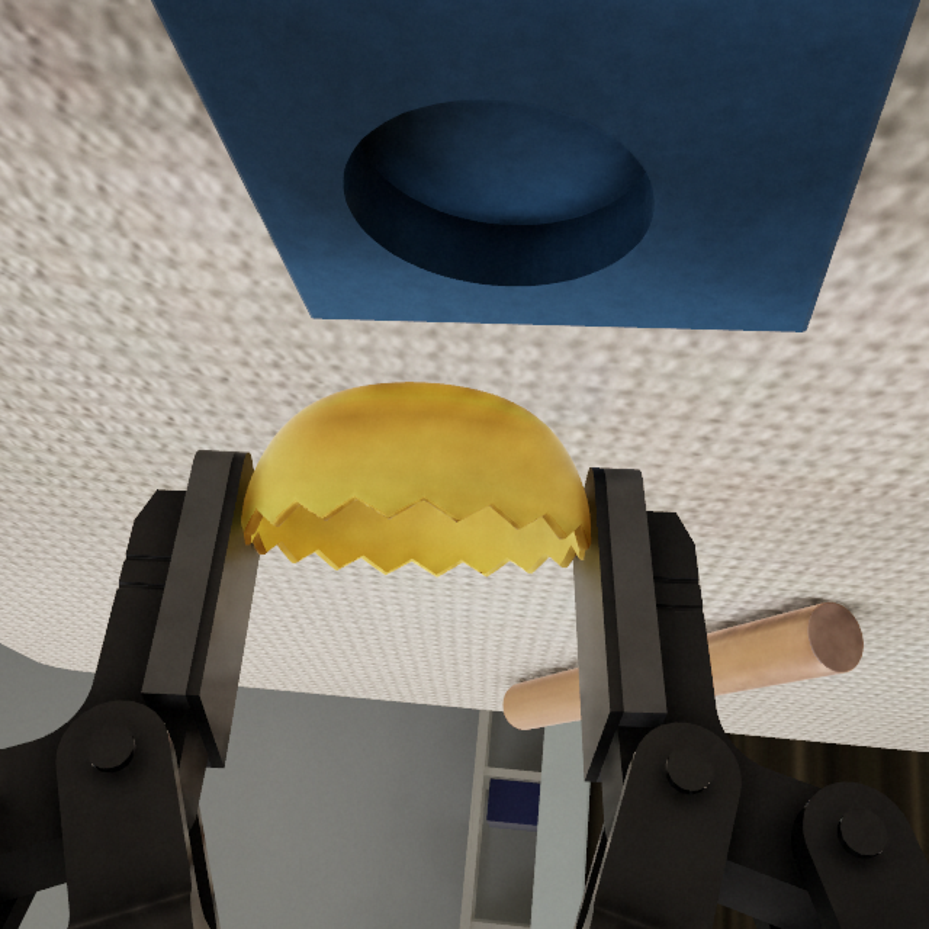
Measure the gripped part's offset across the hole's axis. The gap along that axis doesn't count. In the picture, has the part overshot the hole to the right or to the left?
It has overshot to the left.
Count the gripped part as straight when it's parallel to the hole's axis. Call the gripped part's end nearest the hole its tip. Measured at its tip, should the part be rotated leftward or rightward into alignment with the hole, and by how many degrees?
Rightward, 4°
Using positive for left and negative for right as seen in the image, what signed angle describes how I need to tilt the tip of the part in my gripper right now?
-4°
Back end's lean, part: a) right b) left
a
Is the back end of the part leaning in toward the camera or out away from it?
away
